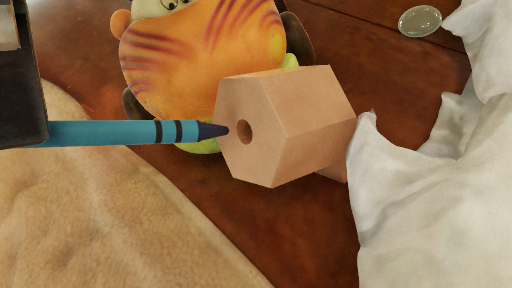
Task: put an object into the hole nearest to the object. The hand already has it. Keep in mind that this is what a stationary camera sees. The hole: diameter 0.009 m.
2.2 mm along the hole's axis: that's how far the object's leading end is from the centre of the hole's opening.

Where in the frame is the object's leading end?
(228, 130)
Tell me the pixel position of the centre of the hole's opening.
(244, 132)
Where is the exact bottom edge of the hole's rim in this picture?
(247, 144)
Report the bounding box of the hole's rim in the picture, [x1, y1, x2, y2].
[236, 119, 252, 144]
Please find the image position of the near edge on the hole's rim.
(251, 130)
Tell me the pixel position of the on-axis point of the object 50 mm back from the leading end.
(73, 133)
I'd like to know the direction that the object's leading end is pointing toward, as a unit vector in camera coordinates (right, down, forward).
[0.88, -0.03, 0.47]
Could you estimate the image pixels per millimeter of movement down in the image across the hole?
2.9
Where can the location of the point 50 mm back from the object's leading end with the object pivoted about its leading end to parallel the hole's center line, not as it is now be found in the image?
(83, 168)
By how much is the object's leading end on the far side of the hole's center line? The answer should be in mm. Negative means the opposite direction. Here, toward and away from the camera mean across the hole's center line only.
+6.0
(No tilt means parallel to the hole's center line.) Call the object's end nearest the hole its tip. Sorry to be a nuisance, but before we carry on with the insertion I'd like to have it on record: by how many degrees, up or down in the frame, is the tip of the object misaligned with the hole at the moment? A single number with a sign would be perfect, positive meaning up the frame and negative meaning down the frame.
-12°
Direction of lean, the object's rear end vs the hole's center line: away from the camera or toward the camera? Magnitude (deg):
Away, 9 deg
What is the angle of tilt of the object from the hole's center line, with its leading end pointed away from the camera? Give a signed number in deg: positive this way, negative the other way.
-9
